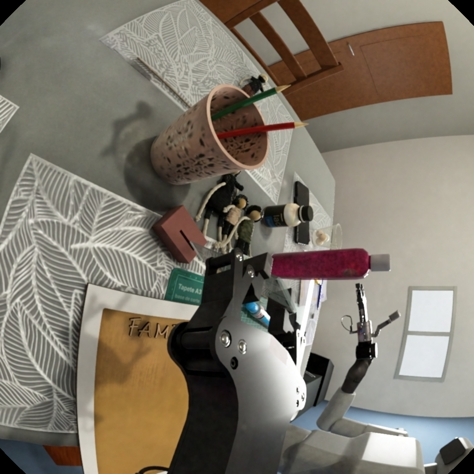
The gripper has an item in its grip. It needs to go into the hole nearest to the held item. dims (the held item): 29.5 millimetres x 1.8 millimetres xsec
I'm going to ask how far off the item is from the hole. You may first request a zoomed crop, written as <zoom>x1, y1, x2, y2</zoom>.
<zoom>160, 190, 290, 320</zoom>
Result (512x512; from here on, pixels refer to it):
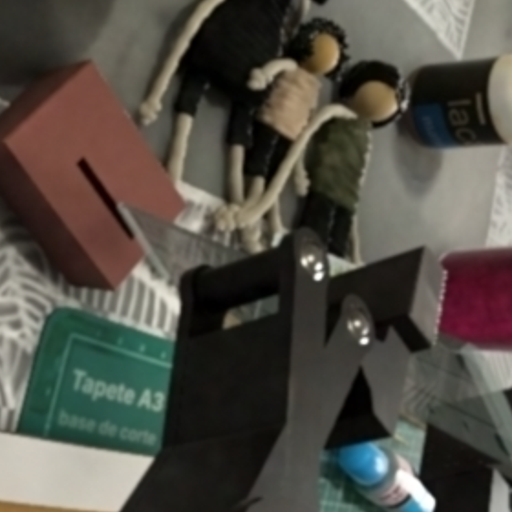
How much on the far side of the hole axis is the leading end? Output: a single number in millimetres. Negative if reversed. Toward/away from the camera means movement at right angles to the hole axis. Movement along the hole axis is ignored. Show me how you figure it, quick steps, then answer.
Leading end at x=141, y=241, hole at x=107, y=199
Gap along the axis ≈ 2.7 mm
Pushed straight in, it lands at x=136, y=241
Its miss has a component of 28.9 px away from the camera
Scale that way ≈ 2.59 px/mm
Offset = 28.9 / 2.59 = 11.2 mm
So: +11.2
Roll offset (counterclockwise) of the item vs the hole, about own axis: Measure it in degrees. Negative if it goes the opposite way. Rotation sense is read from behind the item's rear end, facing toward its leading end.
-6
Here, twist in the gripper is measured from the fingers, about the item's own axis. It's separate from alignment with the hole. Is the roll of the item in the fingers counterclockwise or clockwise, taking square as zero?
clockwise
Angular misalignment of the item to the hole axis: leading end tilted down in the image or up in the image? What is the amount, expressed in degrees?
up, 8°
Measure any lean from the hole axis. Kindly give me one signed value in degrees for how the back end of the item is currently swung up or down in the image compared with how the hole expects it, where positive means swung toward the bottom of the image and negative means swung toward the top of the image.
+8°
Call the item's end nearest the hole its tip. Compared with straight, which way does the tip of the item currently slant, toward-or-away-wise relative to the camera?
Away from the camera
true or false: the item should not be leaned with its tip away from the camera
true
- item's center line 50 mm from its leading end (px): x=202, y=273
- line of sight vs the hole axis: 35°
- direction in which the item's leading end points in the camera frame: [-0.48, -0.11, 0.87]
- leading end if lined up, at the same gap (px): x=112, y=199
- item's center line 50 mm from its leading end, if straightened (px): x=255, y=245
